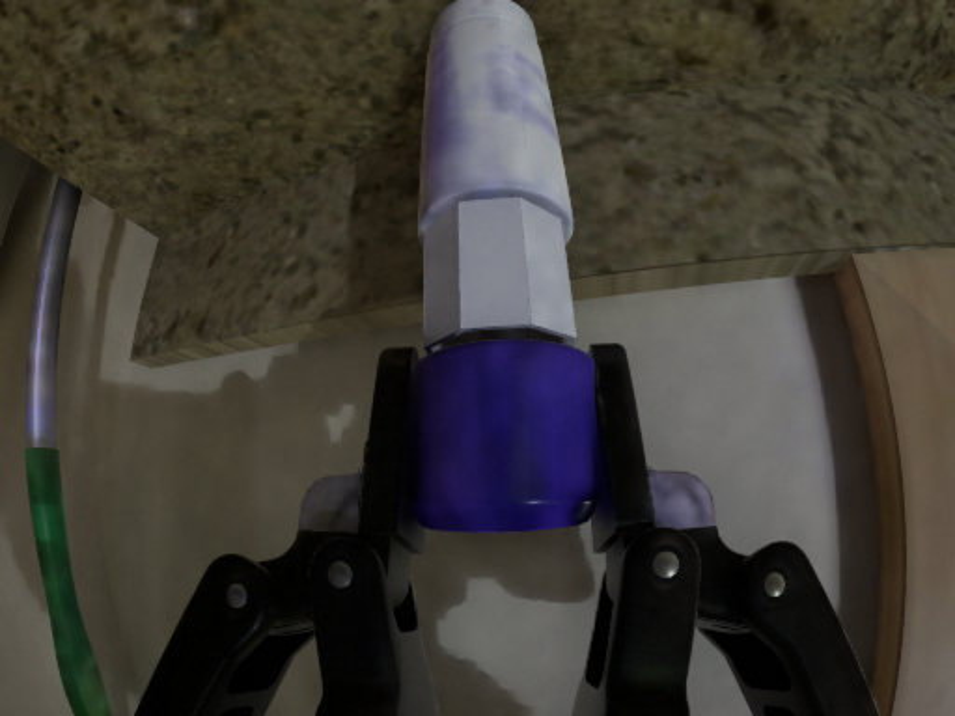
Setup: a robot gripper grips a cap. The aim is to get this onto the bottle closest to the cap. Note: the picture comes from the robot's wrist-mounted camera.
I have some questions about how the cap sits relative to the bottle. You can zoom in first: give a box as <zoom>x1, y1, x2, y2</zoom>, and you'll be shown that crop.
<zoom>330, 280, 650, 600</zoom>
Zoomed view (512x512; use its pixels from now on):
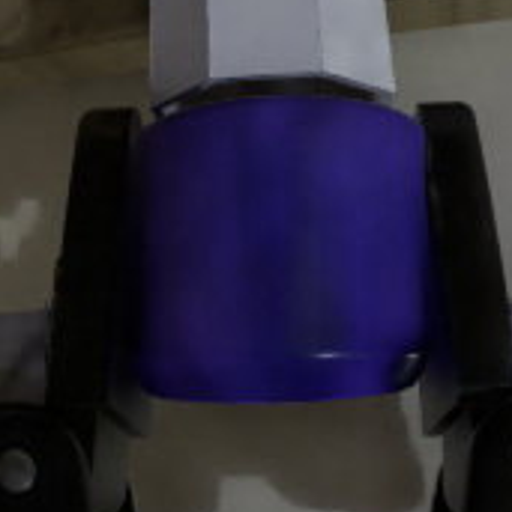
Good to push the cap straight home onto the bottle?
Yes. It's lined up and straight, so guide it straight on.
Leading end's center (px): (279, 138)
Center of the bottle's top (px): (275, 115)
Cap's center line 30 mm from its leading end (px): (286, 383)
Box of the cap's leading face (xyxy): [132, 89, 425, 170]
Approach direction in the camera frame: [-0.03, -0.95, 0.30]
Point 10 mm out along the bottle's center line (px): (279, 193)
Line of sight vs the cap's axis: 74 degrees
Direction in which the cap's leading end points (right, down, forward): [-0.02, -0.96, 0.29]
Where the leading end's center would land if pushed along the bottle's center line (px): (278, 115)
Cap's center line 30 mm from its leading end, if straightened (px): (290, 383)
